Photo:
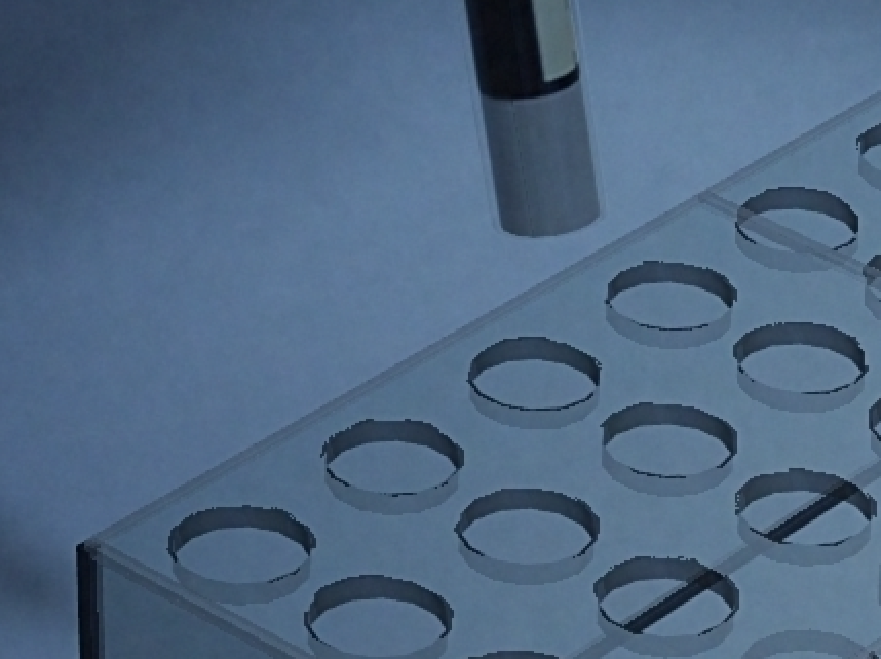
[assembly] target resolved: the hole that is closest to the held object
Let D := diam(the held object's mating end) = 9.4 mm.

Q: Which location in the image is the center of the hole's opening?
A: (527, 526)
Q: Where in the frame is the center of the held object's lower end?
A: (550, 216)
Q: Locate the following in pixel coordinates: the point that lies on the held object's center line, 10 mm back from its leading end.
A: (532, 101)
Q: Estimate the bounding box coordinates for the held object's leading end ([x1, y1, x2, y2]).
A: [491, 193, 609, 240]
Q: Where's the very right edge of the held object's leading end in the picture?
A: (609, 209)
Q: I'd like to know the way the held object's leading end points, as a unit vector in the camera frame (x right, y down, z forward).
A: [0.10, 0.87, 0.48]
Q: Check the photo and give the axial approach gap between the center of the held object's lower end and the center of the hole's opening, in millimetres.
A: 33.6
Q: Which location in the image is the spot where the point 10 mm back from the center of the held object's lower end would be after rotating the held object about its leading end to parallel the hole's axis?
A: (552, 109)
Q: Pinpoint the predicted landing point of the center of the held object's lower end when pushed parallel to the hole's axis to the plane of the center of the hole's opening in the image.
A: (543, 556)
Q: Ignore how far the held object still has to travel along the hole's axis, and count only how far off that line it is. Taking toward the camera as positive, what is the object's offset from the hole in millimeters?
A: 4.4 mm
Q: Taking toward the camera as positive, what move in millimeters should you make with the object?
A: -4.4 mm
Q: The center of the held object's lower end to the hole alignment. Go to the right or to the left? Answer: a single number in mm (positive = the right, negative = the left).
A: -1.4
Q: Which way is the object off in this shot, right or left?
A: It's off to the right.
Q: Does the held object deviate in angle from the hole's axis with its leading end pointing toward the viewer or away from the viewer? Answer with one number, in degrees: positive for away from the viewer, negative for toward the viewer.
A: -9
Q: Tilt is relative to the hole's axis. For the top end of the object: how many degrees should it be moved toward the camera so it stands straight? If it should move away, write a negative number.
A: +9°
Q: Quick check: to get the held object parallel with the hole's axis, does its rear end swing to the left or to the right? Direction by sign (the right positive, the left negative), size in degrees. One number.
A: 9
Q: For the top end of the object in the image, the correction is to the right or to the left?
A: right
